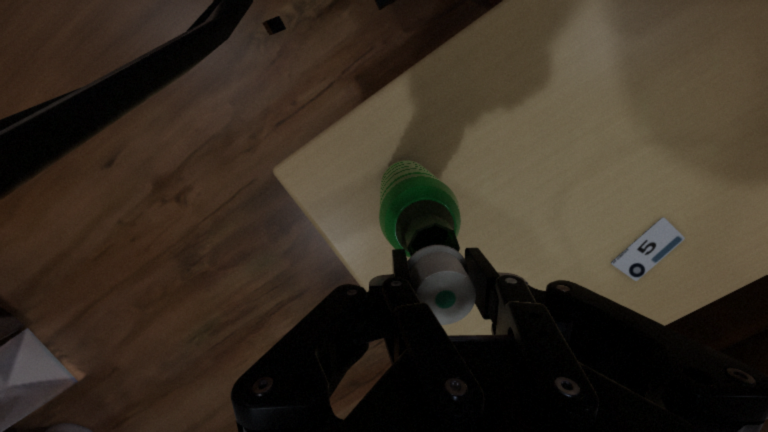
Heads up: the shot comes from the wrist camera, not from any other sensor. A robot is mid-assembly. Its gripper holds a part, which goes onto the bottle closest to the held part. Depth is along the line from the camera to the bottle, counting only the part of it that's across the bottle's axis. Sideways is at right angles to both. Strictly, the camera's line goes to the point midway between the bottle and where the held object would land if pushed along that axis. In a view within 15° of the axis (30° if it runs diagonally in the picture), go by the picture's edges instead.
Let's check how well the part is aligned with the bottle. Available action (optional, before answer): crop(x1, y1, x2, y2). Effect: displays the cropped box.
crop(360, 190, 510, 340)
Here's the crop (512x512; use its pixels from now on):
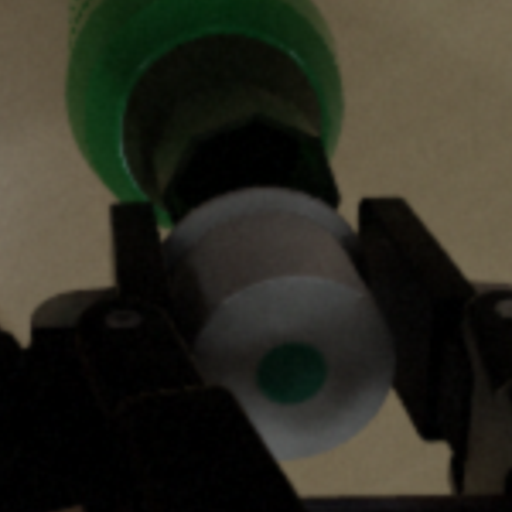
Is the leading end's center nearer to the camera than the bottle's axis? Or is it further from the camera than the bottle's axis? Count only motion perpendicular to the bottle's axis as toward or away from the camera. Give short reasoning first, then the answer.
Leading end at (256, 287), bottle at (251, 198)
Gap along the axis ≈ 5.6 mm
Pushed straight on, it lands at (250, 272)
Its miss has a component of 68.4 px further from the camera
Scale that way ≈ 5.56 px/mm
Offset = 68.4 / 5.56 = 12.3 mm
=> Further
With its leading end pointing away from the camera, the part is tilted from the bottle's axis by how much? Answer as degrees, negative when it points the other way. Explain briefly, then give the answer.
If it were straight, the part would be seen about 29° from end-on
It's seen about 32° from end-on
Its back end leans 32 - 29 = 3° further from the camera, so its leading end points nearer to the camera
=> -3
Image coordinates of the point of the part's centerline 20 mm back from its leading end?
(286, 359)
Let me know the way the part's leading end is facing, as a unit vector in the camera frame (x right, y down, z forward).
[-0.05, -0.32, 0.95]
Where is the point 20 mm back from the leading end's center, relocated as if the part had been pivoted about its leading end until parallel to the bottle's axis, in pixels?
(282, 353)
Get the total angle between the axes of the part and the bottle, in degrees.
4 deg
